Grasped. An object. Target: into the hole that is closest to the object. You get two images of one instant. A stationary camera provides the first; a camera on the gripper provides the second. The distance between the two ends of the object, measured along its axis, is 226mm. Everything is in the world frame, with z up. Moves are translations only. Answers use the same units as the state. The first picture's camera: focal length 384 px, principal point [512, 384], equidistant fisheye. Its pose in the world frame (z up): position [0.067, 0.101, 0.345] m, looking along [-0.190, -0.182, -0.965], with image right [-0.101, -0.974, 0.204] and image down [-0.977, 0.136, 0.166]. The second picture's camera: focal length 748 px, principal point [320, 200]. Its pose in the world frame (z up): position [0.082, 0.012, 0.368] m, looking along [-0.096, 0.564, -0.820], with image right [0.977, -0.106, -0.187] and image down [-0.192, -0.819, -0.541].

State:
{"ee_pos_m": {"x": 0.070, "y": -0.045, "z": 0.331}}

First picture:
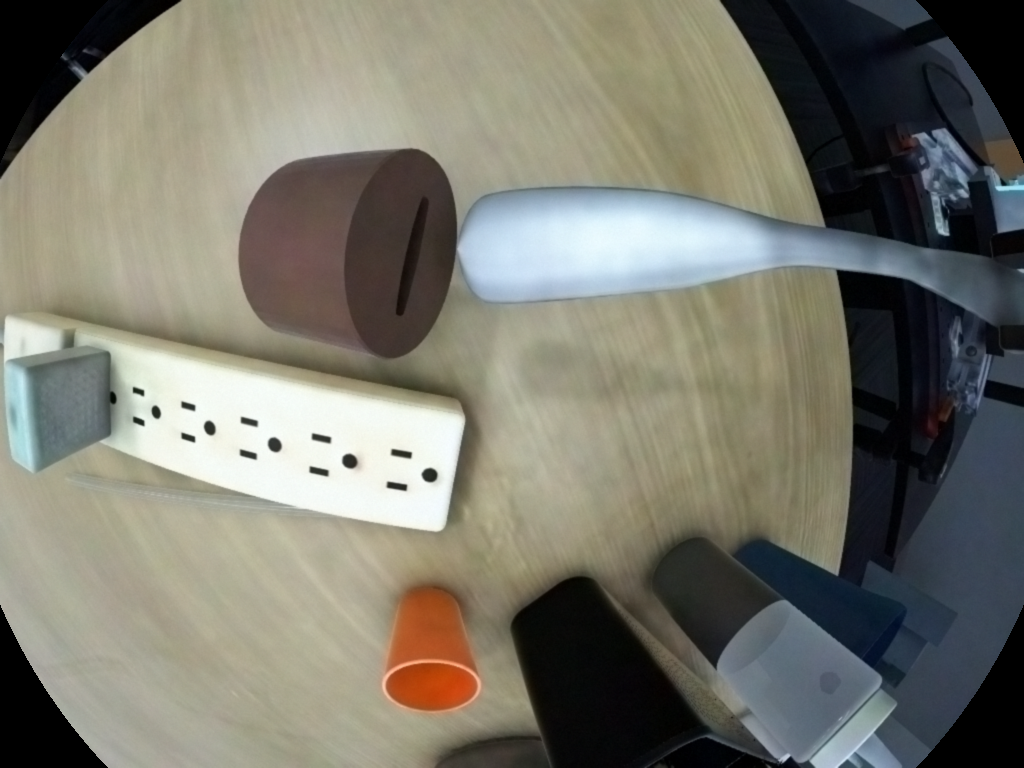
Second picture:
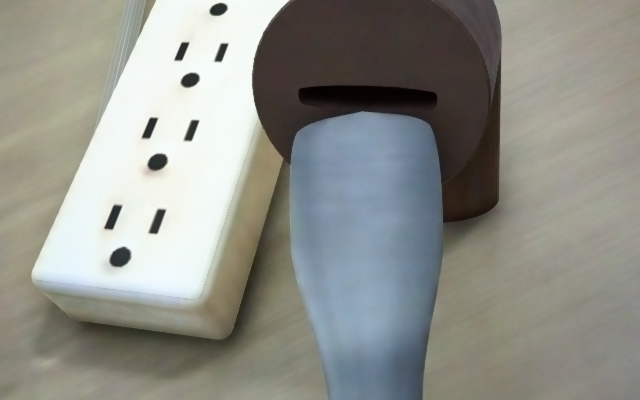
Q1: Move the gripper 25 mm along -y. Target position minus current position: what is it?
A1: {"x": 0.000, "y": -0.025, "z": 0.000}
